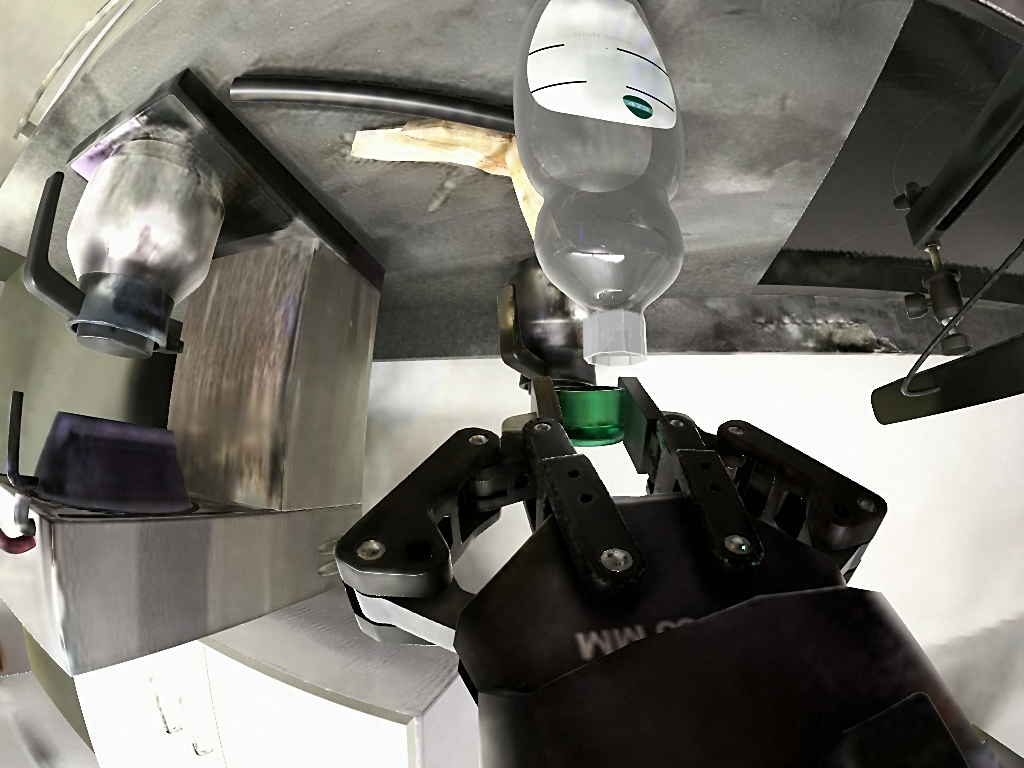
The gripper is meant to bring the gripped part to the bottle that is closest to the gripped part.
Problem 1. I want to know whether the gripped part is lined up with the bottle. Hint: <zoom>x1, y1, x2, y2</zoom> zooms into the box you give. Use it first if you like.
<zoom>450, 260, 680, 490</zoom>
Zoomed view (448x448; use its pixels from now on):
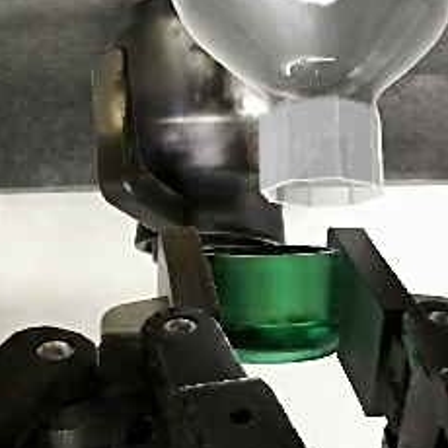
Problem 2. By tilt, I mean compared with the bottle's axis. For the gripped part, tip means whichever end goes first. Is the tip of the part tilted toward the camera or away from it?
toward
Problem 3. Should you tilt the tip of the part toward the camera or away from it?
away
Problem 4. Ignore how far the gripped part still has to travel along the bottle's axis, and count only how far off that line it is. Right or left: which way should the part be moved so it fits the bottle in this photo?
right
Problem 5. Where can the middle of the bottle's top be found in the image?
[322, 193]
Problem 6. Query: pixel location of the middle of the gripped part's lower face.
[265, 249]
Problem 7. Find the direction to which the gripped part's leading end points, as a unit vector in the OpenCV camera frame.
[-0.02, -1.00, -0.05]
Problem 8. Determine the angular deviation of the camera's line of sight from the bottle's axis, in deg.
75.7
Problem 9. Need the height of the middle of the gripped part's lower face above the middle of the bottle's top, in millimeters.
11.2
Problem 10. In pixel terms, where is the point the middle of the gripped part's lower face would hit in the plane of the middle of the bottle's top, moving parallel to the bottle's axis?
[265, 194]
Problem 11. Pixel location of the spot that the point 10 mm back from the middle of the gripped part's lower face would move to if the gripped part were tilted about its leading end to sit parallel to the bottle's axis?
[264, 300]
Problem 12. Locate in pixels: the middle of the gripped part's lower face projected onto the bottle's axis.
[323, 249]
